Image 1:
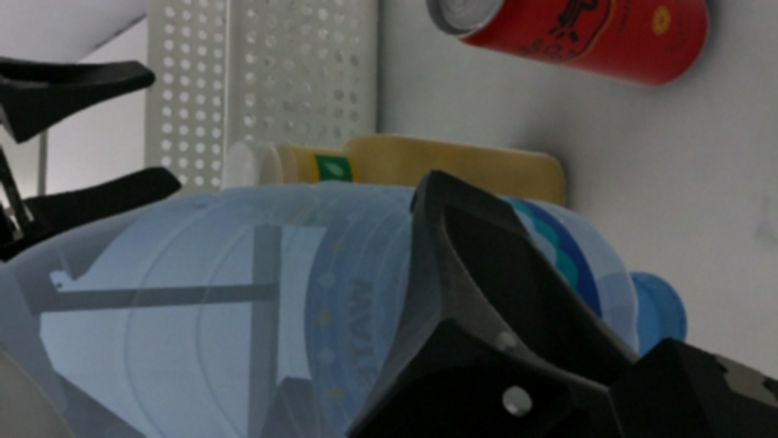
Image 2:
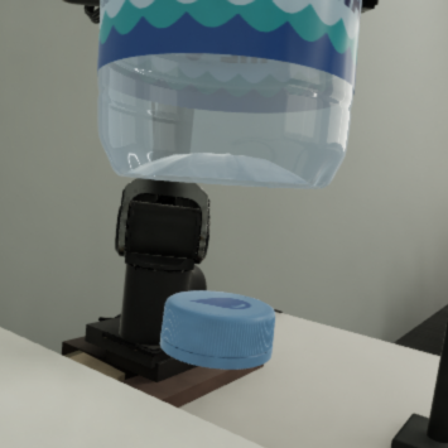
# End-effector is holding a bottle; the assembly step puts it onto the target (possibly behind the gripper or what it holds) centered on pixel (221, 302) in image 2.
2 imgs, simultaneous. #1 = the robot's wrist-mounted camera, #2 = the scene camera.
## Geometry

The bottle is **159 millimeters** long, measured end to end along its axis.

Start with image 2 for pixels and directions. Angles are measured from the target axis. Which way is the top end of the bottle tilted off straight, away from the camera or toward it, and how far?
Away from the camera, 1.6 degrees
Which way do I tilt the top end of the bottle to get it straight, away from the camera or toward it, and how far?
Toward the camera, 1.6 degrees
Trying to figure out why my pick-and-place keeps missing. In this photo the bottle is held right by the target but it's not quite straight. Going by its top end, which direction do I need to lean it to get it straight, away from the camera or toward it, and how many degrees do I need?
Toward the camera, 1.6°
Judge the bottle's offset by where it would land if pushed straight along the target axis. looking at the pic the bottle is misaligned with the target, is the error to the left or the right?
to the left
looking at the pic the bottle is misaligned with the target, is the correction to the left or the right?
to the right
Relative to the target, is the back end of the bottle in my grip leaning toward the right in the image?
No
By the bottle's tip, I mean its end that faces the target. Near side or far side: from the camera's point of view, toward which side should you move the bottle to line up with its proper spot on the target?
Far side
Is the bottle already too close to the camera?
Yes
